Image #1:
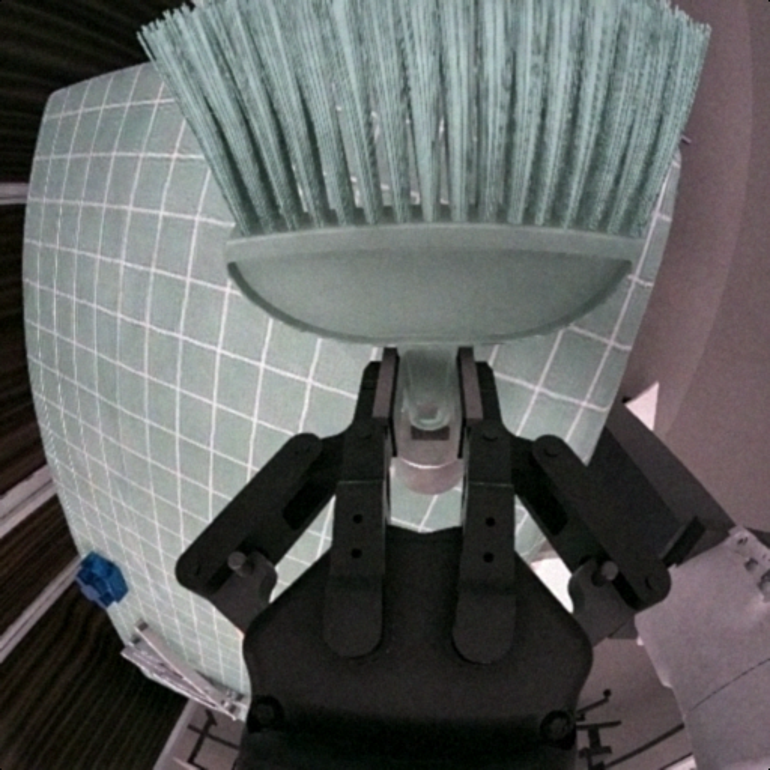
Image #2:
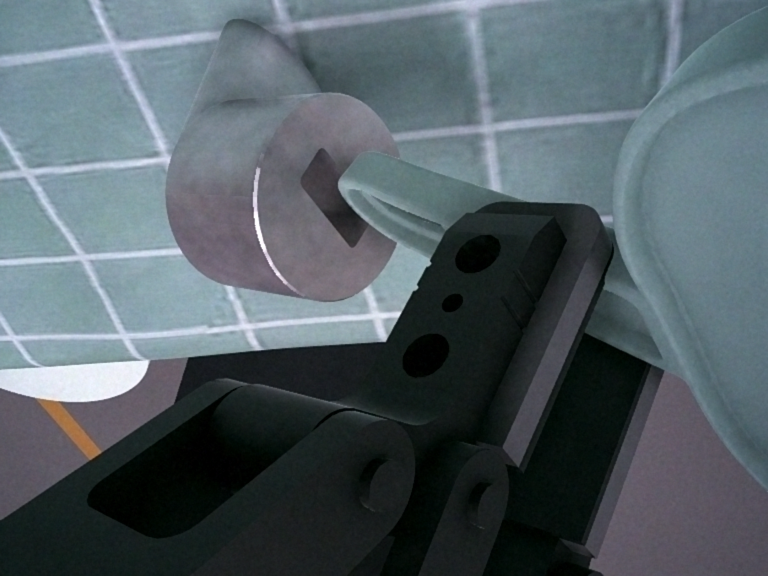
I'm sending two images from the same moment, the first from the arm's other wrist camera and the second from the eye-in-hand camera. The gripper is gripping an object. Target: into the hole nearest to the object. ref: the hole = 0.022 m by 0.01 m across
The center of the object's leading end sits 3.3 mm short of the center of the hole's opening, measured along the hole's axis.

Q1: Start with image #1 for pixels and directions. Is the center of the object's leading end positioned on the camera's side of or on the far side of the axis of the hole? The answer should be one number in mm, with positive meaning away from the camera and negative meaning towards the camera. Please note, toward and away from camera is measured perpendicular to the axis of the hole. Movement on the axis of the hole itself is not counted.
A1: 3.5

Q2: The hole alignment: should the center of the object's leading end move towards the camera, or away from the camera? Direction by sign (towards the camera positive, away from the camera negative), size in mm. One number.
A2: 3.5

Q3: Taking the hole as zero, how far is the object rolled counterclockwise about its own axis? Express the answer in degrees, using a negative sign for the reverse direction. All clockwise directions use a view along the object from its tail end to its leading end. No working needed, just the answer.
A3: 1

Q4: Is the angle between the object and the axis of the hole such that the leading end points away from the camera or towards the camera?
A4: away

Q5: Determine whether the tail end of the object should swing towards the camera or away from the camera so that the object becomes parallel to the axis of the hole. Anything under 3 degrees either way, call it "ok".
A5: away

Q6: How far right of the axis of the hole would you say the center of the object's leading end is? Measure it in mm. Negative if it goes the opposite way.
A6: -0.3
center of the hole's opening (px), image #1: [429, 432]
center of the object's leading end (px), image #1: [429, 423]
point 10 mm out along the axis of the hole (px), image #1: [429, 421]
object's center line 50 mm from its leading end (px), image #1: [428, 377]
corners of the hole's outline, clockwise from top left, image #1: [410, 425], [450, 425], [449, 440], [409, 439]
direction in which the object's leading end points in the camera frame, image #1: [0.11, 0.48, 0.87]
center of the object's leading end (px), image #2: [355, 185]
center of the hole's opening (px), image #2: [337, 199]
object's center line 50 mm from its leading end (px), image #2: [527, 252]
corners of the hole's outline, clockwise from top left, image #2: [322, 145], [374, 215], [352, 250], [297, 180]
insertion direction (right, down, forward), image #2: [-0.73, -0.11, 0.67]
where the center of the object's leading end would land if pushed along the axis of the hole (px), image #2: [344, 185]
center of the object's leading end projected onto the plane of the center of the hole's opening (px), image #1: [429, 427]
